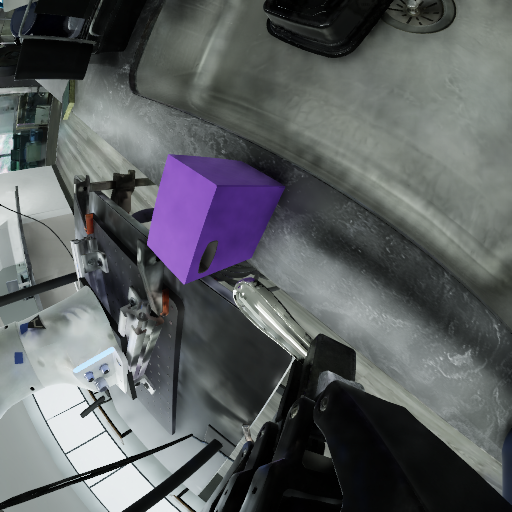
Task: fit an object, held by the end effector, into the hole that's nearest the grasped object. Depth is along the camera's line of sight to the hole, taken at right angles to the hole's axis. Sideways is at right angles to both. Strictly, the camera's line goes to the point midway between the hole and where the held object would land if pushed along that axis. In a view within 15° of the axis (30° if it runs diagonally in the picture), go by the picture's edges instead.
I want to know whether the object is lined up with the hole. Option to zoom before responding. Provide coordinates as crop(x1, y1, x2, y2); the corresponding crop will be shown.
crop(170, 230, 330, 390)
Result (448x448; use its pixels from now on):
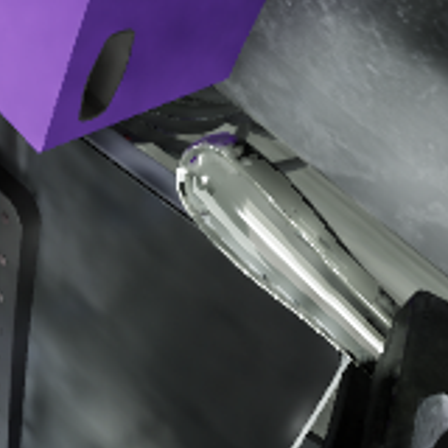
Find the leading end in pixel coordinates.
(190, 152)
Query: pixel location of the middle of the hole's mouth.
(106, 76)
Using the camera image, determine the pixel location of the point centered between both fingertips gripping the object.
(426, 354)
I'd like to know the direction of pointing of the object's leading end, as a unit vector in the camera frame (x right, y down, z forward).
[-0.67, -0.61, 0.43]
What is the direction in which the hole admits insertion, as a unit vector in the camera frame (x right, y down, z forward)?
[-0.73, -0.58, 0.36]
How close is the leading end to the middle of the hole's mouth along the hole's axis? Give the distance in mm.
25 mm
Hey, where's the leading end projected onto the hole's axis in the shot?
(191, 152)
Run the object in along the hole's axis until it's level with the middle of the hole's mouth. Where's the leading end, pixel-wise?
(105, 76)
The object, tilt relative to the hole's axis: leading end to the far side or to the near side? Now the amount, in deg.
Far side, 4 degrees
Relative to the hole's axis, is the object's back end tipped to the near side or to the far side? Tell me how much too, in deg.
Near side, 4 degrees
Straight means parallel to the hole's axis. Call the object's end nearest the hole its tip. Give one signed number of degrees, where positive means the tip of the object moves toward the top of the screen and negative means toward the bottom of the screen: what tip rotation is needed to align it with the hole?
-4
